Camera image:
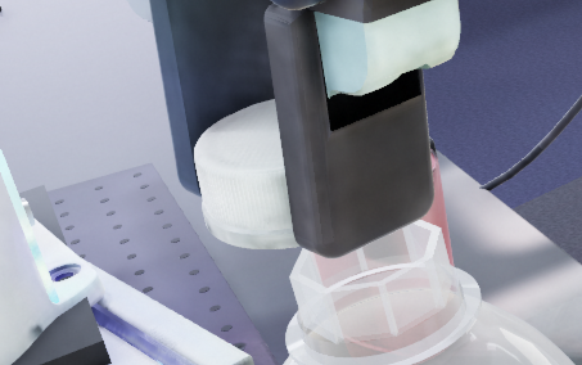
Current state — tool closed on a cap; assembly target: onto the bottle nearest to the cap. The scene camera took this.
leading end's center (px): (298, 201)
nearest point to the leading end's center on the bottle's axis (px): (355, 215)

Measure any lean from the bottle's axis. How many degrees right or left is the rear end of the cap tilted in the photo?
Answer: 4° right.

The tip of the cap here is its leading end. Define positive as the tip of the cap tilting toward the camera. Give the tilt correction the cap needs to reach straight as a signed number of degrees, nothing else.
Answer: 4

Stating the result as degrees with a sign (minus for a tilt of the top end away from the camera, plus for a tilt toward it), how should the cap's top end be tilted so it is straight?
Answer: -4°

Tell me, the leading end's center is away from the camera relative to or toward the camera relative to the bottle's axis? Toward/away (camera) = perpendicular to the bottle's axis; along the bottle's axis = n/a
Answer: away
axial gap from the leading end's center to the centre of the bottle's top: 6.3 mm
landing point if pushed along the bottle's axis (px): (309, 237)
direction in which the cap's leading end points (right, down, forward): [0.13, 0.89, 0.43]
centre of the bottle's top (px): (365, 252)
